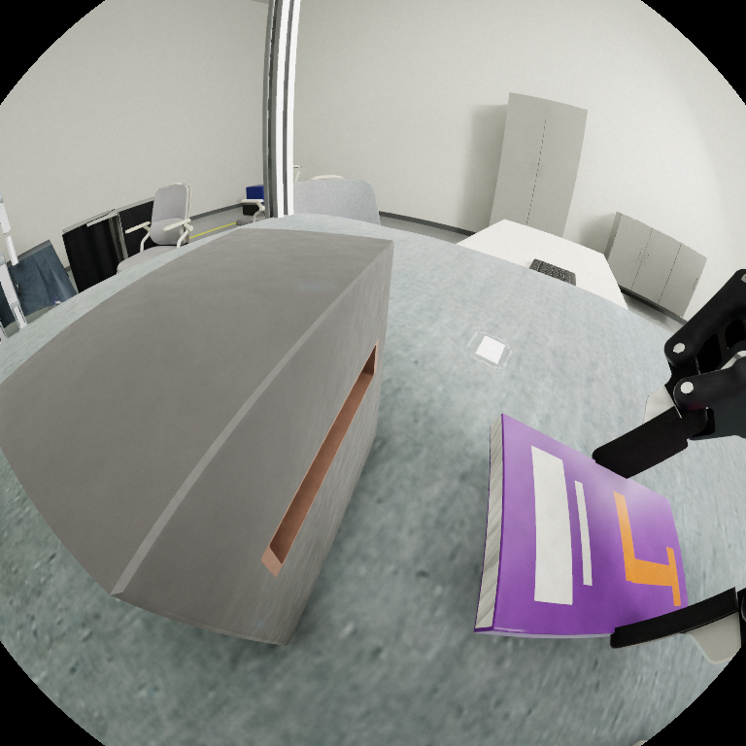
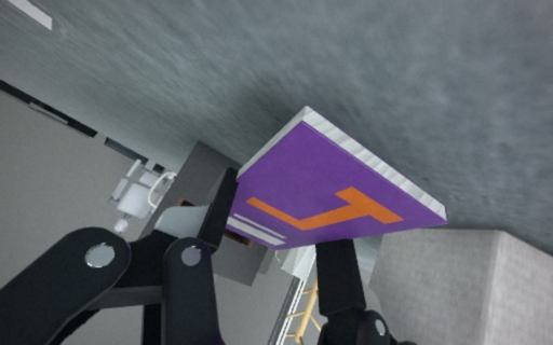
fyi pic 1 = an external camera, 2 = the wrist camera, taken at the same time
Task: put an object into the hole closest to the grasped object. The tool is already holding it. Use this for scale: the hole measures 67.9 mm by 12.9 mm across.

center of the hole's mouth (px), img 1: (336, 436)
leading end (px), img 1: (495, 507)
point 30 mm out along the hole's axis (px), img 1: (452, 467)
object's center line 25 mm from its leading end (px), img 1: (560, 529)
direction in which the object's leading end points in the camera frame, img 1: [-0.90, -0.43, -0.04]
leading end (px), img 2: (241, 229)
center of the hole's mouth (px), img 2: (217, 224)
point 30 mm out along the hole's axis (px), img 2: (225, 229)
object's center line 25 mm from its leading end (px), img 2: (257, 223)
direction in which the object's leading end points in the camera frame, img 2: [-0.51, 0.36, 0.78]
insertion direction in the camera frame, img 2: [-0.44, 0.08, 0.90]
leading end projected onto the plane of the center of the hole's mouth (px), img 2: (226, 221)
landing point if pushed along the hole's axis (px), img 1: (328, 464)
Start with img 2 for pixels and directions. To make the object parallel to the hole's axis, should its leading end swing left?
no
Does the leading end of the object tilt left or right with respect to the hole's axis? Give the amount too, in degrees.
6.0 degrees left
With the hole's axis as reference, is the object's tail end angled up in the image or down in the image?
up
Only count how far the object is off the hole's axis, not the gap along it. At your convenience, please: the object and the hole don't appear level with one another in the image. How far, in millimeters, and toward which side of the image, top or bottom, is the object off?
Toward the top, 1.7 mm
